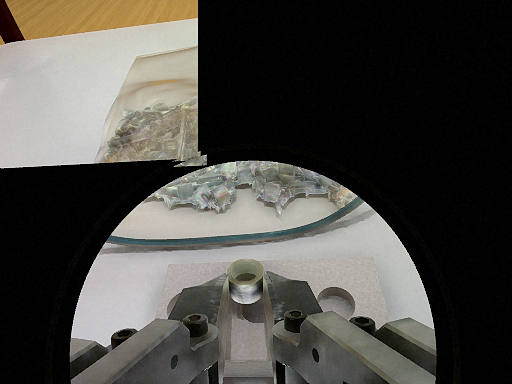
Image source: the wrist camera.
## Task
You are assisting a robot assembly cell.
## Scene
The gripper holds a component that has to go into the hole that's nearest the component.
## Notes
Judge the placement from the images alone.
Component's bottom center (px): (247, 292)
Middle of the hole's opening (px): (258, 305)
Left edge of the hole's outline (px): (240, 309)
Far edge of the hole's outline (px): (255, 289)
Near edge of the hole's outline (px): (262, 322)
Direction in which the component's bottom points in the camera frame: [0.06, 0.85, 0.52]
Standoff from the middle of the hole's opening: 7.1 mm
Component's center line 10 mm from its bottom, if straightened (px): (244, 278)
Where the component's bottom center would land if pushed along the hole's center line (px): (249, 301)
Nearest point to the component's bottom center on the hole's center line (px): (257, 296)
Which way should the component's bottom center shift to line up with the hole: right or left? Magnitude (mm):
3.5 mm right
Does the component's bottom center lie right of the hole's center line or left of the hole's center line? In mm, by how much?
3.5 mm left
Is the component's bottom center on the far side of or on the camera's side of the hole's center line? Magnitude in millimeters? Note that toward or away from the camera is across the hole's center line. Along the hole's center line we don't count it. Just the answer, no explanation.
2.9 mm to the far side
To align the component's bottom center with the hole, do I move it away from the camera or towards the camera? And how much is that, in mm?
2.9 mm towards
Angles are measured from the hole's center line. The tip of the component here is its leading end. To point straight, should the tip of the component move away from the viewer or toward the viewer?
away
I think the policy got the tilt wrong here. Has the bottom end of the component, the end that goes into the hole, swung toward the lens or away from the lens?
toward
